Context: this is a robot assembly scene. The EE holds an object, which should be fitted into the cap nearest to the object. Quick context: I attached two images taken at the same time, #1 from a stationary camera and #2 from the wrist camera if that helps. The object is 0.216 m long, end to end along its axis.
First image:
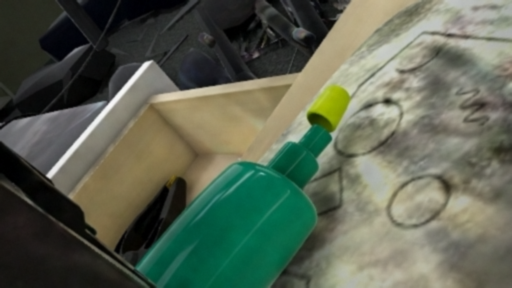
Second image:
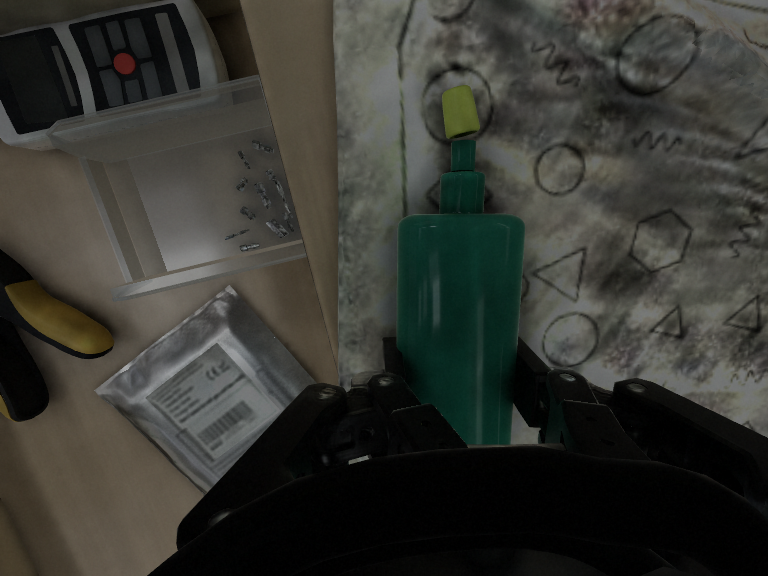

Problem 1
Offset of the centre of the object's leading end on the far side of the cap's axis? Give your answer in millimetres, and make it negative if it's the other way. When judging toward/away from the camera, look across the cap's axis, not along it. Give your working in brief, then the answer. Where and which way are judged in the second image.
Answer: The second image: leading end at (463, 142), cap at (463, 134)
The first image: leading end at (322, 132), cap at (320, 122)
Let g be the gap along the axis, d the offset away from the second image's camera, and s the offset to the right in the second image
s ≈ -0.3 mm
In the second image it looks 2.5 mm out along the axis: 0.99 g + 0.12 d = 2.5
In the first image it looks 2.6 mm across the axis (right is positive): 0.95 d + 0.31 s = 2.6
Solving: g = 2.2 mm, d = 2.8 mm
So: +2.8
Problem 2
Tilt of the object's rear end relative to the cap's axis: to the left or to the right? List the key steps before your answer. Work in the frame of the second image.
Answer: Leading end at (463, 142)
50 mm back along its center line: (458, 279)
If it were straight, that would be at (485, 276)
The difference has a component of 26.8 px to the left
At about 2.67 px/mm, that's 26.8 / 2.67 = 10.0 mm
Its rear end leans asin(10.0 / 50) = 12° that way, so its leading end points to the right
So: left
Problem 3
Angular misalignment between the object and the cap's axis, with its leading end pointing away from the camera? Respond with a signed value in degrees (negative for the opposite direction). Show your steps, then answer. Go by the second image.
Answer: If it were straight, the object would be seen about 84° from end-on
It's seen about 80° from end-on
Its rear end leans 84 - 80 = 4° nearer to the camera, so its leading end points further from the camera
So: +4
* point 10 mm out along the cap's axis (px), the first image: (306, 143)
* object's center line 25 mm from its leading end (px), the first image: (277, 184)
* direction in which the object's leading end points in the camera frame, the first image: [0.64, -0.72, 0.27]
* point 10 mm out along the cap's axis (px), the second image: (468, 163)
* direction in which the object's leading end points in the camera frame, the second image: [0.00, -0.98, -0.19]
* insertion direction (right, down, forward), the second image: [-0.21, -0.95, -0.21]
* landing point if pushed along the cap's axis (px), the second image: (462, 135)
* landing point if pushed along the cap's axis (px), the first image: (325, 128)
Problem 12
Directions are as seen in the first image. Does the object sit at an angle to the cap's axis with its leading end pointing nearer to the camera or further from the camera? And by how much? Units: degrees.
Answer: 10° nearer
